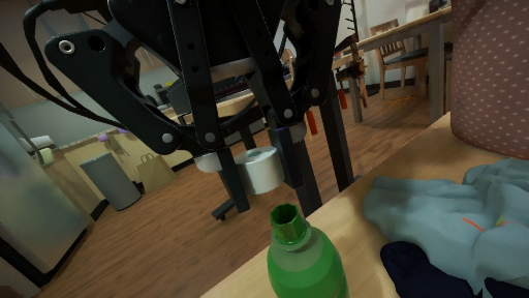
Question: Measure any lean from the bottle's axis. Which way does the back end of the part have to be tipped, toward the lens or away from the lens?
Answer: Toward the lens
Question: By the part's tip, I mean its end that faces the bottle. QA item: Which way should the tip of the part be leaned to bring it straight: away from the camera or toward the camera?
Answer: The tip should be leaned 5° away from the camera.
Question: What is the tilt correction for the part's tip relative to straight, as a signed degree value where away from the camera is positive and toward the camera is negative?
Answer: +5°
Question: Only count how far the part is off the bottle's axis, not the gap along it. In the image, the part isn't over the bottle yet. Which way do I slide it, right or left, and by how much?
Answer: Right, 6 mm
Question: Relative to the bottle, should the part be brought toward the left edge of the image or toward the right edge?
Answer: It should be brought toward the right edge.
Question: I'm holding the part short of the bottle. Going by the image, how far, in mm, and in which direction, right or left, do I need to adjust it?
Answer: 6 mm, right
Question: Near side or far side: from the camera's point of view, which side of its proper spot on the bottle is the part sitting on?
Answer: Near side
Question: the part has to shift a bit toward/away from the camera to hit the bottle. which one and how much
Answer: away, 8 mm
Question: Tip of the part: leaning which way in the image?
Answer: Left
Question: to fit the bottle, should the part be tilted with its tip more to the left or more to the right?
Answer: right
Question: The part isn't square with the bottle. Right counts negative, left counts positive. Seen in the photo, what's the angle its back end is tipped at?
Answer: -4°
